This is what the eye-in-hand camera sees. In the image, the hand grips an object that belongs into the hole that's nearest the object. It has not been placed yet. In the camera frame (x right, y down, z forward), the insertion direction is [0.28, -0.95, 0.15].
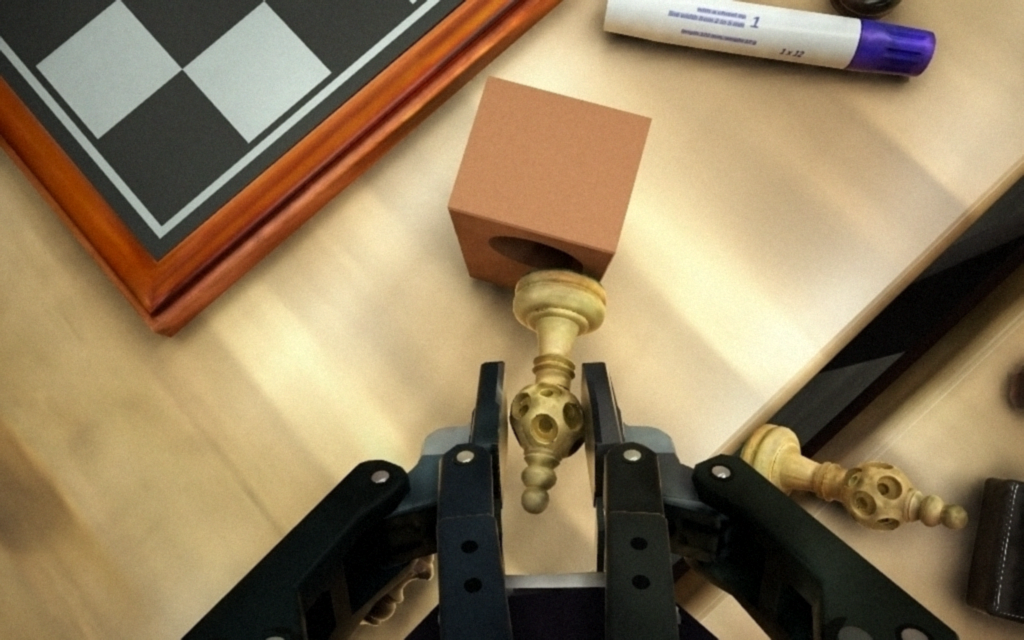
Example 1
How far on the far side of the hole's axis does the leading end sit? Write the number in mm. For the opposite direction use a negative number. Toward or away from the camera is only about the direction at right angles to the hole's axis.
12

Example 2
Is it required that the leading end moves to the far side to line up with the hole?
No

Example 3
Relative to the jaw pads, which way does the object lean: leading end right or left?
Right

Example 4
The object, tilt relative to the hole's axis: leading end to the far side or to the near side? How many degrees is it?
17° to the far side

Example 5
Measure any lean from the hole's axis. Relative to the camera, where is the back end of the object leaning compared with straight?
Toward the camera

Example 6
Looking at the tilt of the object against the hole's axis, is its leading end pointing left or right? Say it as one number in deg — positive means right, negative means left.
-8

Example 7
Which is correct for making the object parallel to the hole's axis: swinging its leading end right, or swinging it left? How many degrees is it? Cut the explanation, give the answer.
8° right
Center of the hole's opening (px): (534,255)
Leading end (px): (561,290)
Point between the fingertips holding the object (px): (544,392)
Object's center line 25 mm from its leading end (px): (552,365)
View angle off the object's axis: 62°
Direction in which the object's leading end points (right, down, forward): [0.13, -0.89, 0.43]
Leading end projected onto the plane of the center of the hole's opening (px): (565,273)
